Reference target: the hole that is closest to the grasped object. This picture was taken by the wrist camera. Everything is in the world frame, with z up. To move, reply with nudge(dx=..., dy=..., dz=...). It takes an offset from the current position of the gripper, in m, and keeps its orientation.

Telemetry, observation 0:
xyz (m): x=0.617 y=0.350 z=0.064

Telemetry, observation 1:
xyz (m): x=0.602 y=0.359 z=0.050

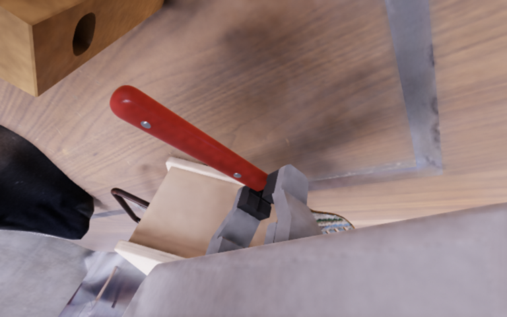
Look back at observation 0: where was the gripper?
x=0.617 y=0.350 z=0.064

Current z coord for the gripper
0.050 m
